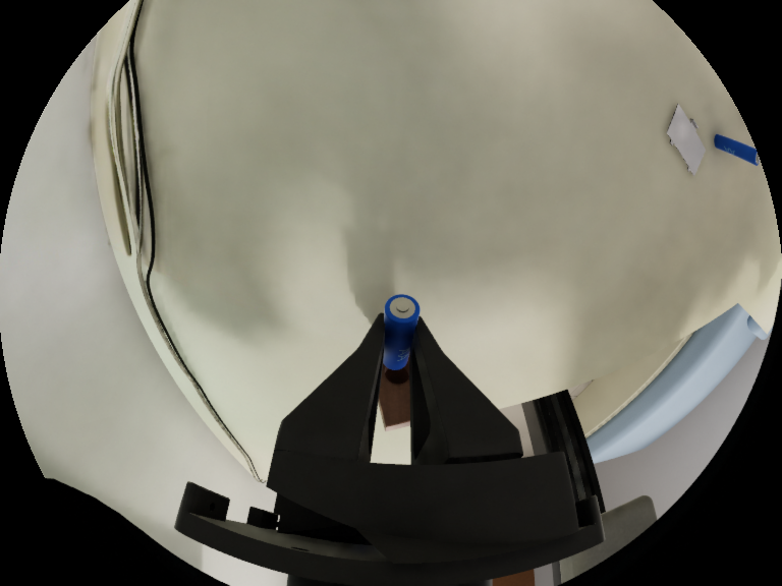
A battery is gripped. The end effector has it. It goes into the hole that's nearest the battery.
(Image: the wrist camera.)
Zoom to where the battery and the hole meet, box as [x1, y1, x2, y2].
[330, 300, 450, 420]
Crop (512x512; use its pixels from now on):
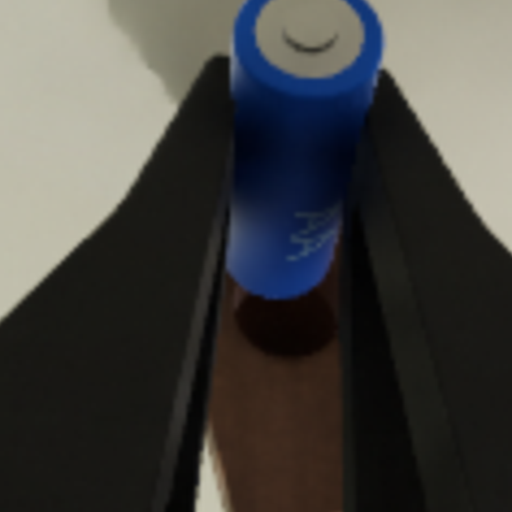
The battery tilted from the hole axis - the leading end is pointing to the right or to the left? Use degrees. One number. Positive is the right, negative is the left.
-0.3
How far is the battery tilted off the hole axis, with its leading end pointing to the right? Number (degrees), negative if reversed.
-0.3
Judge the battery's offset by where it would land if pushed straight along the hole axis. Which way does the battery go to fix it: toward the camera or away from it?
Toward the camera, 4.0 mm.
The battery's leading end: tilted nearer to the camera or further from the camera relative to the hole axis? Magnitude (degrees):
nearer, 4.2°
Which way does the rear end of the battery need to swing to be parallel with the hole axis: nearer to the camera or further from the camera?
nearer
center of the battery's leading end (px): (276, 251)
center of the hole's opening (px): (289, 304)
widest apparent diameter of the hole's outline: 113 px
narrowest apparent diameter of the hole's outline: 105 px
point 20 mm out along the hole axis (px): (299, 254)
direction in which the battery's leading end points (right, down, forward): [-0.05, 0.62, 0.79]
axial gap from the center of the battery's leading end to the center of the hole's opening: 9.1 mm
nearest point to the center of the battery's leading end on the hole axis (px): (293, 283)
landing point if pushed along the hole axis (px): (273, 273)
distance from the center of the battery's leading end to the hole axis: 4.9 mm
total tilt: 4.2°
